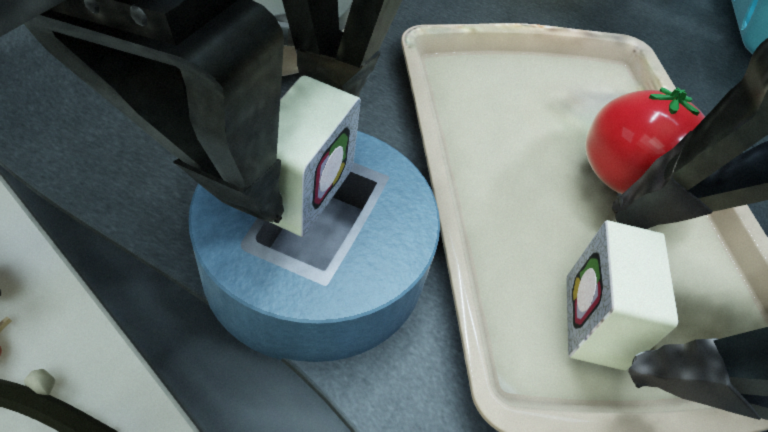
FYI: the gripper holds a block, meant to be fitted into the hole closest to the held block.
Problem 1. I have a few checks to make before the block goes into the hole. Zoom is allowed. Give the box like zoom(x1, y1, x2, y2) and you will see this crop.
zoom(150, 70, 450, 370)
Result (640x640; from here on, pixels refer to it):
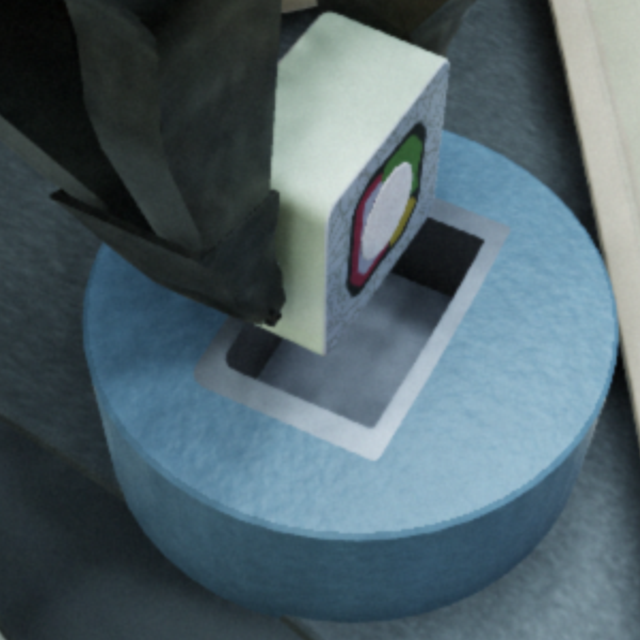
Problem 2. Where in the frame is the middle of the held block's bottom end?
[324, 258]
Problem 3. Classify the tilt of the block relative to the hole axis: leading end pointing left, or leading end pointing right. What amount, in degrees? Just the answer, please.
0°
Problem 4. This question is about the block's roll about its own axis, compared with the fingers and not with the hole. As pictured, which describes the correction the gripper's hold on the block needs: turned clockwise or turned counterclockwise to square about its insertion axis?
It needs to be turned clockwise.
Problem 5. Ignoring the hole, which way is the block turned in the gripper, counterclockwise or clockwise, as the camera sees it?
It's turned counterclockwise in the gripper.
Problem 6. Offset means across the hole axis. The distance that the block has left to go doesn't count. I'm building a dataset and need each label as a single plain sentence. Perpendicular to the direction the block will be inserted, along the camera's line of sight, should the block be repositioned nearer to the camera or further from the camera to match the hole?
It should be repositioned nearer to the camera.
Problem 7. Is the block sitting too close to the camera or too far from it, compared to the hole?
Too far
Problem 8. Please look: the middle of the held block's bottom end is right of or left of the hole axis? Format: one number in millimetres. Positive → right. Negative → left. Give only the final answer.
-6
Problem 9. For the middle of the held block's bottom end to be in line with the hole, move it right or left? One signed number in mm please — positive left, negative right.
-6
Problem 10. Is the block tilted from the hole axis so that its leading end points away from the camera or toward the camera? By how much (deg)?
0°
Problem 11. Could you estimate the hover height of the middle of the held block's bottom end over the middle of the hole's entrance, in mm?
2 mm
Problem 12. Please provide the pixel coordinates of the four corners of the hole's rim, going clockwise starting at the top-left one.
[343, 183], [486, 240], [376, 431], [216, 362]
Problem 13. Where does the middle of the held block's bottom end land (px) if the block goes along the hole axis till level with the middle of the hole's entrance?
[324, 267]
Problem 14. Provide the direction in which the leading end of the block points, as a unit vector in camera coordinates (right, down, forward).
[-0.13, 0.60, 0.79]
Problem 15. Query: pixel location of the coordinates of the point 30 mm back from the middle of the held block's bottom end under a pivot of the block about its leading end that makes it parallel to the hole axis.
[327, 125]
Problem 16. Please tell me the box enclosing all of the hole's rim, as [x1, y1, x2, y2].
[216, 183, 486, 431]
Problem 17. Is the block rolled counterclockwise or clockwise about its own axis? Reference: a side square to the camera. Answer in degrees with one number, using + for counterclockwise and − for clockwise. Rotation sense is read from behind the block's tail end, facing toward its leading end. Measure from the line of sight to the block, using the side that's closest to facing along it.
-28
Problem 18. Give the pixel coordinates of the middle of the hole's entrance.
[358, 298]
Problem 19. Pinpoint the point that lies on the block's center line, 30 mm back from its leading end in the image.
[328, 126]
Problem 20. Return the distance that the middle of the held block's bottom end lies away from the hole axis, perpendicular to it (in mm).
8 mm
